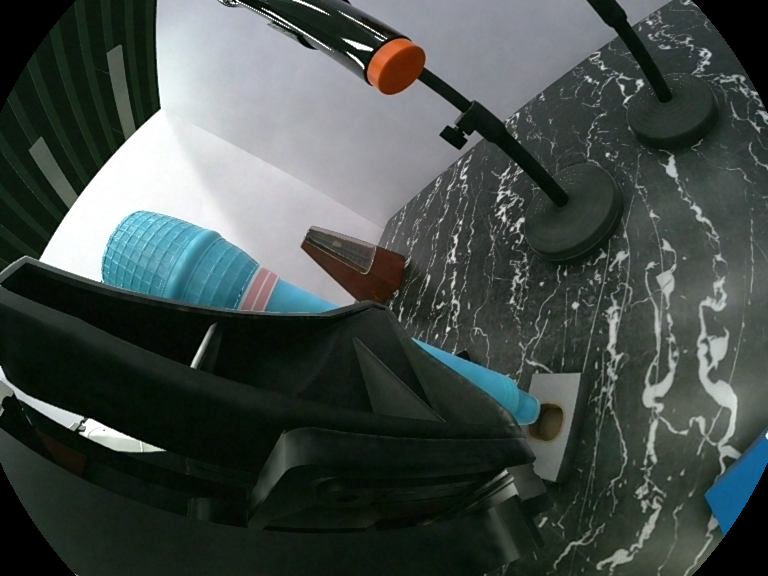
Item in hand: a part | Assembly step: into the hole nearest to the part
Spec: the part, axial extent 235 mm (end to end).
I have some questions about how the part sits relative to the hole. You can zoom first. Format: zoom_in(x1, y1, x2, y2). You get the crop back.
zoom_in(490, 360, 590, 460)
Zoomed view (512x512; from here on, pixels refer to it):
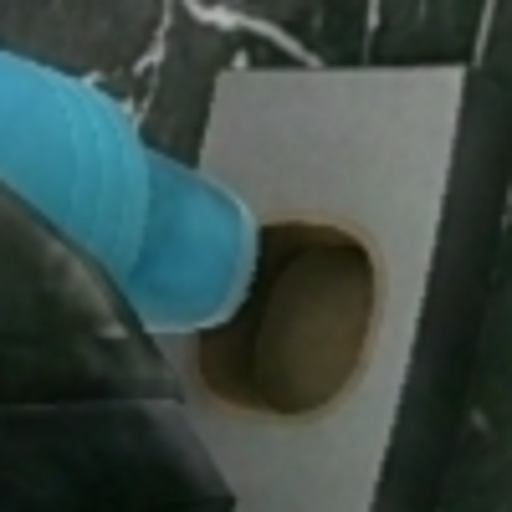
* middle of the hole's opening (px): [284, 317]
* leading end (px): [212, 263]
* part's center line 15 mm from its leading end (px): [146, 246]
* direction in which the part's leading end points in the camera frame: [0.85, 0.41, 0.32]
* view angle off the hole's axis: 31°
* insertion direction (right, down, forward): [0.83, 0.46, 0.32]
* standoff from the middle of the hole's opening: 11.7 mm
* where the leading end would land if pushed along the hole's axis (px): [256, 279]
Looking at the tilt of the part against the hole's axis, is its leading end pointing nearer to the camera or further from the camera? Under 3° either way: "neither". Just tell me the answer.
neither
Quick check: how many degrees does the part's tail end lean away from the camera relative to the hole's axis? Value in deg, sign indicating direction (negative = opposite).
1
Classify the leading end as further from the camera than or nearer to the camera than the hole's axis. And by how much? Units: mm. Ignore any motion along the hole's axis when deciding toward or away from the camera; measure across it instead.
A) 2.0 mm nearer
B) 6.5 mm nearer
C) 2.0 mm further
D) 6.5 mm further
D
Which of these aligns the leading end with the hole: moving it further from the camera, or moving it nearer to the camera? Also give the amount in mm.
6.5 mm nearer
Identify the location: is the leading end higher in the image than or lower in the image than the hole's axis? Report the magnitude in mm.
3.4 mm higher
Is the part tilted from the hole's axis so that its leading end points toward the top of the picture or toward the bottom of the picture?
up
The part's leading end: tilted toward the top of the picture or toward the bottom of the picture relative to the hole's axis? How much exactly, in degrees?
3° up
